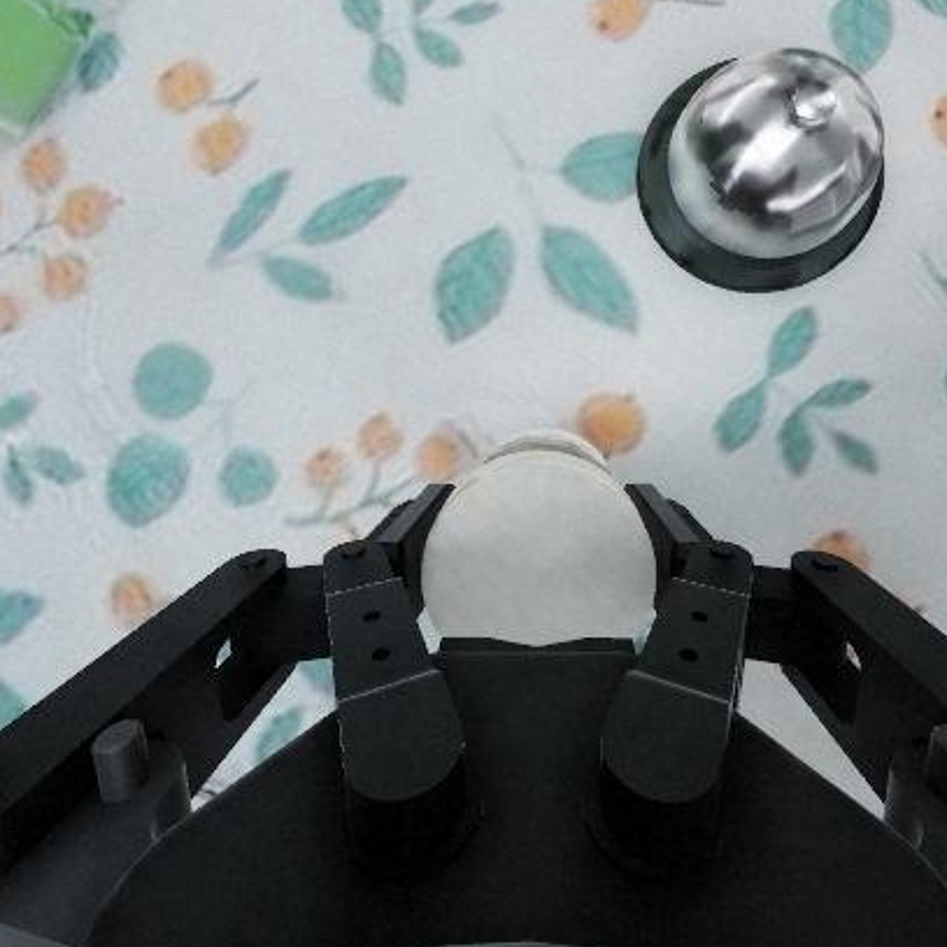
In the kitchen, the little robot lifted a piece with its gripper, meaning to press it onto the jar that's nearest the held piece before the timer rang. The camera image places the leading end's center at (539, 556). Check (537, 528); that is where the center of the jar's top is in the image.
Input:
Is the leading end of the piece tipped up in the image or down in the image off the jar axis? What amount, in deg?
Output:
up, 7°
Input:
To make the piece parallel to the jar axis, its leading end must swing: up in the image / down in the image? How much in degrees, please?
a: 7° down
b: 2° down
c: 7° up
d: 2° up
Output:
a
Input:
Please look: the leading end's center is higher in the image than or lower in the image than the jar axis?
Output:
lower
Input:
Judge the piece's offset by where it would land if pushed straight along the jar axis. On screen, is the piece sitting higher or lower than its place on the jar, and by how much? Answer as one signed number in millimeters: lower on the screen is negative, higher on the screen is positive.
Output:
-6.1 mm
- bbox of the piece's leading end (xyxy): [431, 450, 647, 659]
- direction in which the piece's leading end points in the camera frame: [0.01, -0.08, 1.00]
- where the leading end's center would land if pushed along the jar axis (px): (540, 552)
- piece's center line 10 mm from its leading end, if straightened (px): (536, 568)
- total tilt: 8°
